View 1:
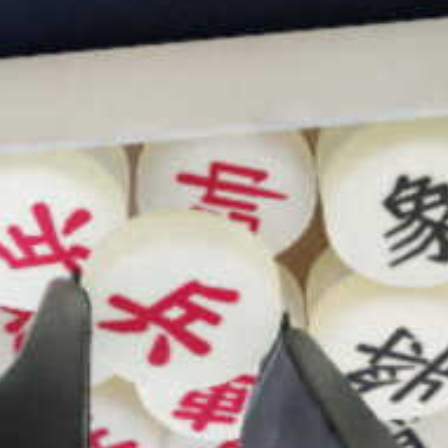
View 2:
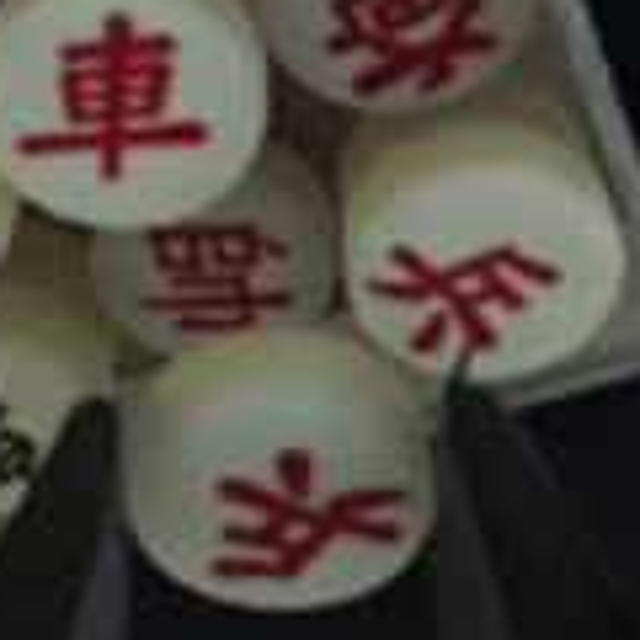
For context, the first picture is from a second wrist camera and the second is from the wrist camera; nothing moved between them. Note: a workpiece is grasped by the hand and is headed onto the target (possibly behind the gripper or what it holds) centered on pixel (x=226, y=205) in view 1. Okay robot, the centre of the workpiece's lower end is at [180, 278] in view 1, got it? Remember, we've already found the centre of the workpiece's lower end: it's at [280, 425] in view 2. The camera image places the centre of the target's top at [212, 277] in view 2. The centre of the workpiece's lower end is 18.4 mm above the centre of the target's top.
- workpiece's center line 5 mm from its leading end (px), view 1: [180, 303]
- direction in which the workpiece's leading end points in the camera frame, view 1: [-0.01, -0.58, 0.81]
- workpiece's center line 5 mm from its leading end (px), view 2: [279, 473]
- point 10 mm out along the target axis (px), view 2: [206, 350]
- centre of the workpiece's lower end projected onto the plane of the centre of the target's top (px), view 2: [280, 279]
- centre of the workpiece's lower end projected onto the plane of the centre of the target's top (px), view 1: [180, 192]
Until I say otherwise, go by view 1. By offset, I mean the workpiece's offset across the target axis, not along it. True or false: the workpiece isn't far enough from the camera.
True
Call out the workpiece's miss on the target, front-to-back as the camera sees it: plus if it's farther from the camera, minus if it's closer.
-2 mm
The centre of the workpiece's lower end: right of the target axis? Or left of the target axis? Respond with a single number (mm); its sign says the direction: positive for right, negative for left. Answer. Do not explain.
-7
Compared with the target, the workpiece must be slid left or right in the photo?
Right
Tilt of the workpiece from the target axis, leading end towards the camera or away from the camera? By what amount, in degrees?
0°
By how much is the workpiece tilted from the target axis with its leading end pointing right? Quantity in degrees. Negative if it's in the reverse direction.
-1
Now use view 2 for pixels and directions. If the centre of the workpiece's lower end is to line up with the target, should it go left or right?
left
